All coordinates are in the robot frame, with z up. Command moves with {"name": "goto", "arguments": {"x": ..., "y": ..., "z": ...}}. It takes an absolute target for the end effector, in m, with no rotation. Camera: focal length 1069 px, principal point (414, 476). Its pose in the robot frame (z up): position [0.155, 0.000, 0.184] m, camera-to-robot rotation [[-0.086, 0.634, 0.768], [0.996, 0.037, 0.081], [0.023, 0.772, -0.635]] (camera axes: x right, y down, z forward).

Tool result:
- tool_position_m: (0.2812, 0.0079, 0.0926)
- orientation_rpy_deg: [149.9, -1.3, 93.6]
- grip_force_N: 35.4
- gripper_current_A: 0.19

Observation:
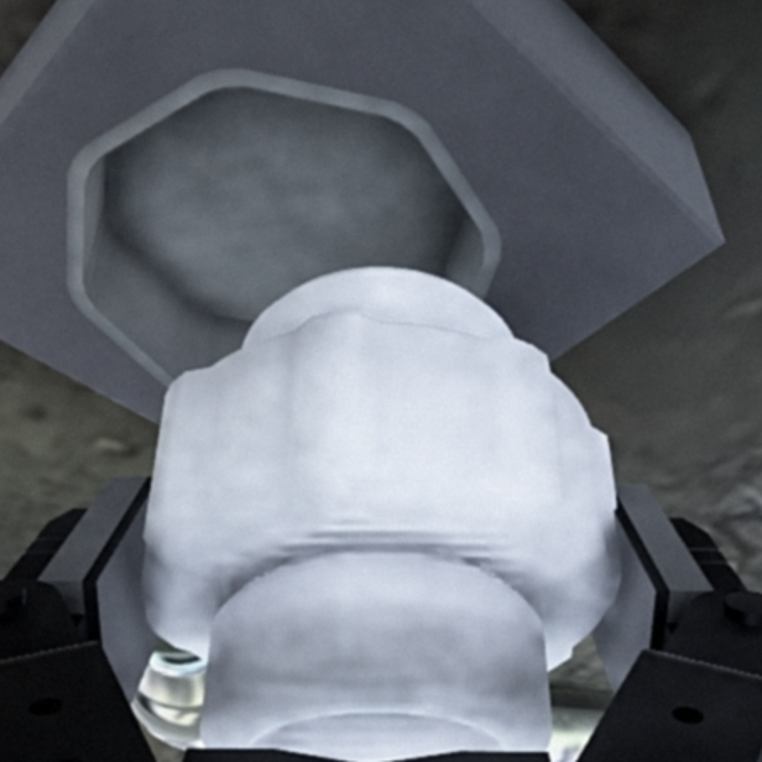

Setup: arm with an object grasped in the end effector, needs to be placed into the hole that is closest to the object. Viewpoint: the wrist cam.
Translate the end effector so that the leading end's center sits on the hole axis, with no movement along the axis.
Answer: {"name": "goto", "arguments": {"x": 0.2839, "y": -0.0087, "z": 0.0926}}
